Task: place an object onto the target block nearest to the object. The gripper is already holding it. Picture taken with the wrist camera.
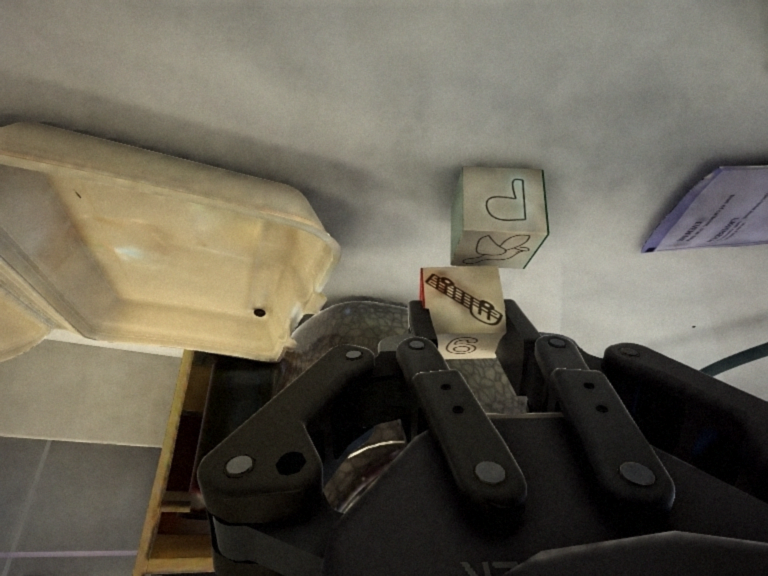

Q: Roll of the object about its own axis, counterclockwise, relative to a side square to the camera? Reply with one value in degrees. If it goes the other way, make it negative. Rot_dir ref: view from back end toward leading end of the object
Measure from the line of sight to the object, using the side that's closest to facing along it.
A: -7
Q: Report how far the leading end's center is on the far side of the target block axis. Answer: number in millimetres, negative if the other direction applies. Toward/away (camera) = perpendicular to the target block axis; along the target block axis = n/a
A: +15.5
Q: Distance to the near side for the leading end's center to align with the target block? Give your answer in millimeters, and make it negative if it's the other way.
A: +15.5
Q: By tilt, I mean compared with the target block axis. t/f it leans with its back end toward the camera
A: true
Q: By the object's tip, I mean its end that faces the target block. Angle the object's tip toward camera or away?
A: toward
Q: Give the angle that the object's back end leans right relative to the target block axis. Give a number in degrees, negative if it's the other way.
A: +4
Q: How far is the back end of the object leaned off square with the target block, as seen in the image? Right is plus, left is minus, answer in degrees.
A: 4°
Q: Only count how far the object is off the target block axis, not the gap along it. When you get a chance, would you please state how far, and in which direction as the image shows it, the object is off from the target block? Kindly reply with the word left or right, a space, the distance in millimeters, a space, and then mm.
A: left 16.5 mm
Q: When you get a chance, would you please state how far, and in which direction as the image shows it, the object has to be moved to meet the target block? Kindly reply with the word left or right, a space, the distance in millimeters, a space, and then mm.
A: right 16.5 mm
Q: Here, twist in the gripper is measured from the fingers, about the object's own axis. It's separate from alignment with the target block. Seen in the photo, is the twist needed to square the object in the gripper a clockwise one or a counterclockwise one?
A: It's a clockwise twist.
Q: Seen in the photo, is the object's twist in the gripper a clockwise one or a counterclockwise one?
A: It's a counterclockwise twist.
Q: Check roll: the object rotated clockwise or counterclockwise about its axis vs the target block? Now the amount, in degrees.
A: Counterclockwise, 4°
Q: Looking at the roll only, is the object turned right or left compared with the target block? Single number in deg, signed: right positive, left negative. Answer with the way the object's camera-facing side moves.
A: -4
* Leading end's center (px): (455, 283)
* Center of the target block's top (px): (495, 251)
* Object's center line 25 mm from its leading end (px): (460, 338)
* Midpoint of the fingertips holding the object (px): (459, 324)
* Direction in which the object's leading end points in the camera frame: [0.00, -0.88, 0.47]
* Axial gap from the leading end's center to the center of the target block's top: 6.1 mm
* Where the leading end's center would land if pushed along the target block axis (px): (455, 270)
